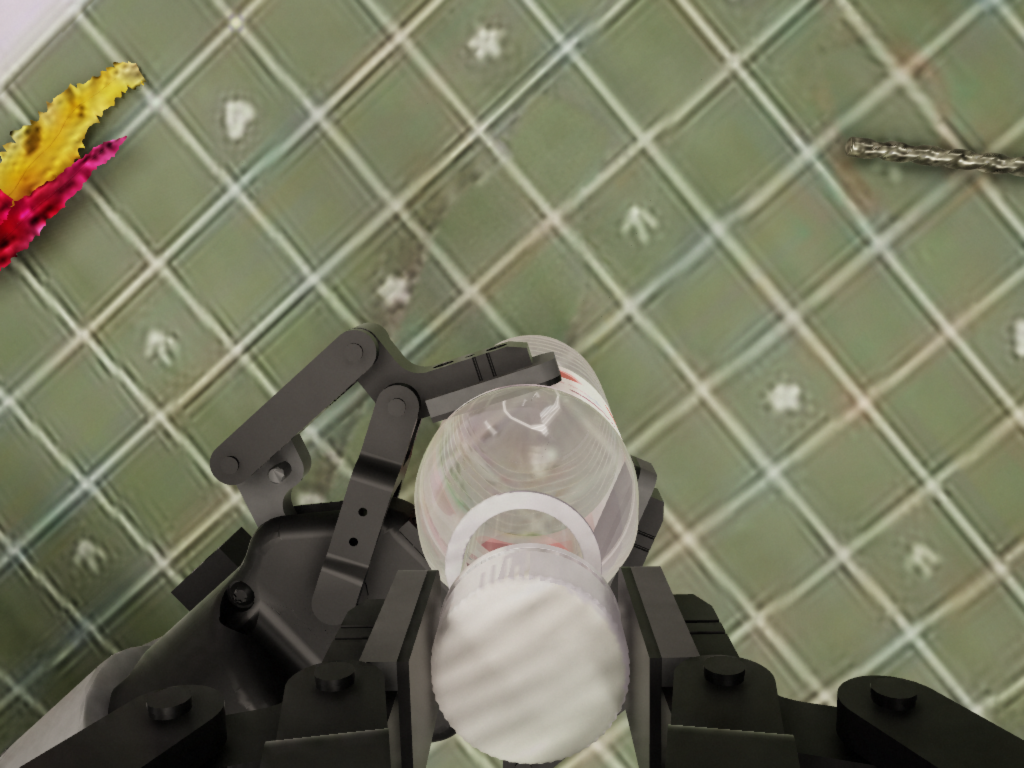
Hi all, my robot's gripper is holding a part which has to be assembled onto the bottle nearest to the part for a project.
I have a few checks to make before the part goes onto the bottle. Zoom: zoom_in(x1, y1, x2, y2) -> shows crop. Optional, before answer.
zoom_in(320, 388, 700, 768)
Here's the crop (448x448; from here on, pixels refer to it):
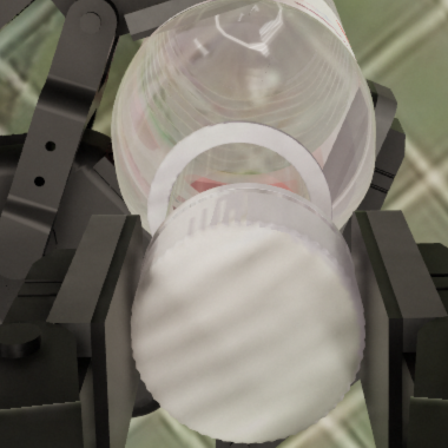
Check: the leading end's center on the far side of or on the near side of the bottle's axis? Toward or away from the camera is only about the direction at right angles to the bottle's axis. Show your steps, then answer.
Leading end at (248, 286), bottle at (239, 212)
Gap along the axis ≈ 37.2 mm
Pushed straight on, it lands at (249, 199)
Its miss has a component of 13.2 px to the near side
Scale that way ≈ 5.34 px/mm
Offset = 13.2 / 5.34 = 2.5 mm
Final answer: Near side
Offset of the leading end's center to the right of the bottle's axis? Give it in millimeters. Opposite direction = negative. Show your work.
Leading end at (248, 286), bottle at (239, 212)
Gap along the axis ≈ 37.2 mm
Pushed straight on, it lands at (249, 199)
Its miss has a component of 9.5 px right
Scale that way ≈ 5.57 px/mm
Offset = 9.5 / 5.57 = 1.7 mm
Final answer: +1.7
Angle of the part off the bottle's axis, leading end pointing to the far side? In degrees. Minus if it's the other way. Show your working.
If it were straight, the part would be seen about 24° from end-on
It's seen about 24° from end-on
Its tail end leans 24 - 24 = 0°
Final answer: 0
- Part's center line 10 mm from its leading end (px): (247, 317)
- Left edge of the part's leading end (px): (140, 282)
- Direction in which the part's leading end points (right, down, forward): [0.02, -0.15, 0.99]
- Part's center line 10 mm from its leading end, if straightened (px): (247, 316)
